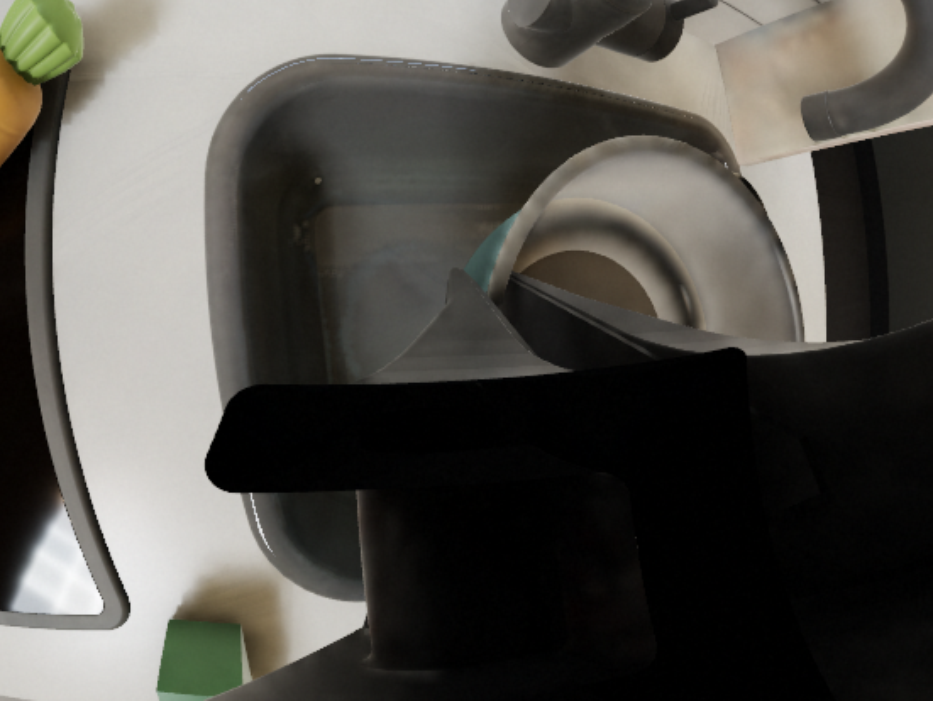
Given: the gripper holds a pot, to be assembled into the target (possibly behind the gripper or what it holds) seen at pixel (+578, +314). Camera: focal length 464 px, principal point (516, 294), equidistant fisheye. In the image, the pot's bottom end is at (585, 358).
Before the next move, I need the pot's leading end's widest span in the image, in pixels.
265 px
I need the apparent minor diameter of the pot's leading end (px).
221 px
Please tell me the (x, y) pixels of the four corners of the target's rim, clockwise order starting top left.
(234, 68), (729, 132), (748, 441), (299, 609)
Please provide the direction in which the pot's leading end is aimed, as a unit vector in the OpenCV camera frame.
[-0.44, 0.10, 0.89]
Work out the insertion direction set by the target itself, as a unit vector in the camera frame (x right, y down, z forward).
[-0.49, 0.01, 0.87]
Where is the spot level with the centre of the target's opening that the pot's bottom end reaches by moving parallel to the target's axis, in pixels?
(577, 357)
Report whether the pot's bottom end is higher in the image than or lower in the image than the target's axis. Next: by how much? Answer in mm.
Lower, 15.4 mm
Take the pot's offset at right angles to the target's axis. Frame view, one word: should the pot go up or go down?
up
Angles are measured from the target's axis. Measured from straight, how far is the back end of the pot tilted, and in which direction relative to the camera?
4°, toward the camera
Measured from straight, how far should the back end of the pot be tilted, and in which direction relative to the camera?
4°, away from the camera
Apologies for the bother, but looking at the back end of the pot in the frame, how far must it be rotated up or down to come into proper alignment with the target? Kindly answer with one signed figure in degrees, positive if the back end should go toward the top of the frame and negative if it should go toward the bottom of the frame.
-4°
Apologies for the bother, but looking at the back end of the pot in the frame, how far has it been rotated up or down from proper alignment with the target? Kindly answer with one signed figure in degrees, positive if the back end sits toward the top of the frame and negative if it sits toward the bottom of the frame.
+4°
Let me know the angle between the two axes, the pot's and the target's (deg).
6 degrees
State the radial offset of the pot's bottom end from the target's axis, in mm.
15.4 mm
